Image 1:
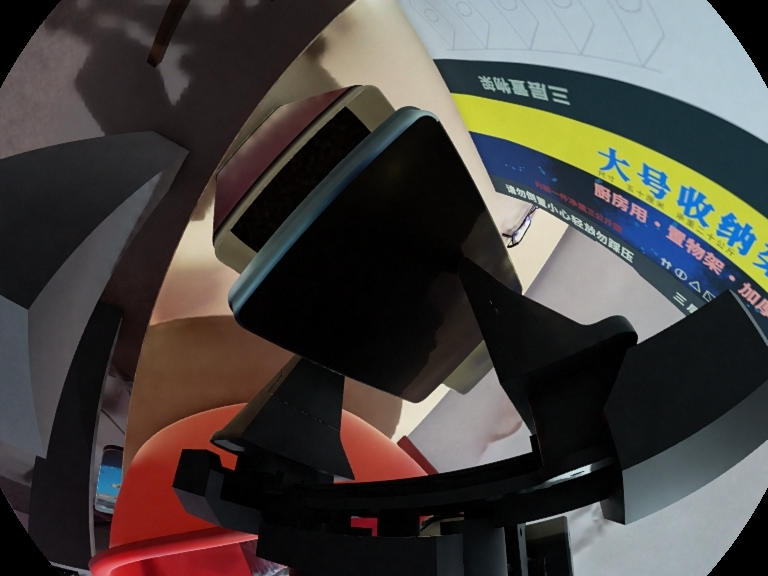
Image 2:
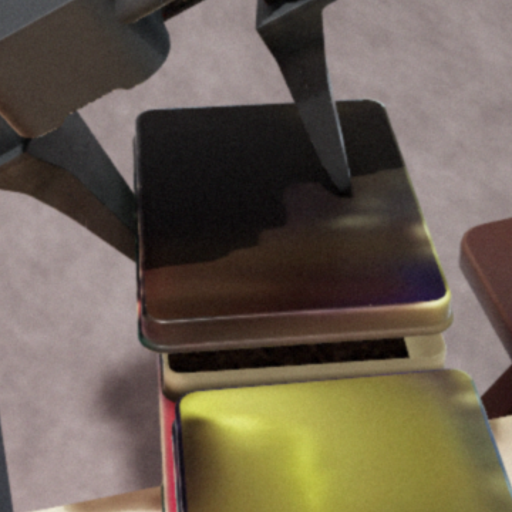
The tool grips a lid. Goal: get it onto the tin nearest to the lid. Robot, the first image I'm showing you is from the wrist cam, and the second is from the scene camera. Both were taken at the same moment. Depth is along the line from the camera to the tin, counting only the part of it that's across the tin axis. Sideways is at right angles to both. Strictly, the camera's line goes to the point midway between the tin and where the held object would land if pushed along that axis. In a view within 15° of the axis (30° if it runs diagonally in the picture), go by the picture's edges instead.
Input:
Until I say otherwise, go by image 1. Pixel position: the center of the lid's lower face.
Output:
(411,290)
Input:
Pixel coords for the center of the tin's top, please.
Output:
(382,251)
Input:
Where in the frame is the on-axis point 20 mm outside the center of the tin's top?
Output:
(405,270)
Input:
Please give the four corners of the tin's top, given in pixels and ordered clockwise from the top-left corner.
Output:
(372,77), (486,253), (388,361), (206,254)
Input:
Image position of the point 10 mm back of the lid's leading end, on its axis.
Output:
(424,302)
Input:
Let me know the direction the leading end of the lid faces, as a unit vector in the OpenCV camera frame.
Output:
[-0.47, -0.49, 0.74]
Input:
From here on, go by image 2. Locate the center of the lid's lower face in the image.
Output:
(278,223)
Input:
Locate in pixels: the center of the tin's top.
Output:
(286,250)
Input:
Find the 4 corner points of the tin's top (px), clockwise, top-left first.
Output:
(149,161), (382,150), (451,358), (162,377)
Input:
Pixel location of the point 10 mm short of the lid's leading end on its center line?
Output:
(278,198)
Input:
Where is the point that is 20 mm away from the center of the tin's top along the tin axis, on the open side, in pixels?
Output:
(287,202)
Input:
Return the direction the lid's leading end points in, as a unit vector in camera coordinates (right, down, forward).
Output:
[-0.02, 0.83, 0.56]
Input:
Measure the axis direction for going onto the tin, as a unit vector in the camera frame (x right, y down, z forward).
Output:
[-0.03, 0.82, 0.57]
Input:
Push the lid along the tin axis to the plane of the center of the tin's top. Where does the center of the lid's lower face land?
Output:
(277,270)
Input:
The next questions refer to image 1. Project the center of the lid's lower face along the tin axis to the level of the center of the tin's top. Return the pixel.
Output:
(389,270)
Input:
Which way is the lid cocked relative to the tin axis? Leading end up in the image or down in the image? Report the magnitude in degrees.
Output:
up, 1°
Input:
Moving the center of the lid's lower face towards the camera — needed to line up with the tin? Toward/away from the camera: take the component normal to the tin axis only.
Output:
yes
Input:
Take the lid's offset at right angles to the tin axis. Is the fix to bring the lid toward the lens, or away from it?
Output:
Toward the lens, 10.9 mm.
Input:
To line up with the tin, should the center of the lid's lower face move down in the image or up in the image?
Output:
up
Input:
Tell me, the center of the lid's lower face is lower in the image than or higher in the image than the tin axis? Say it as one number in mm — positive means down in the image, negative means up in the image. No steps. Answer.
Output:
4.9
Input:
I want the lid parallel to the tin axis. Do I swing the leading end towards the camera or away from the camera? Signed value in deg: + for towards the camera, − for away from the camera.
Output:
1
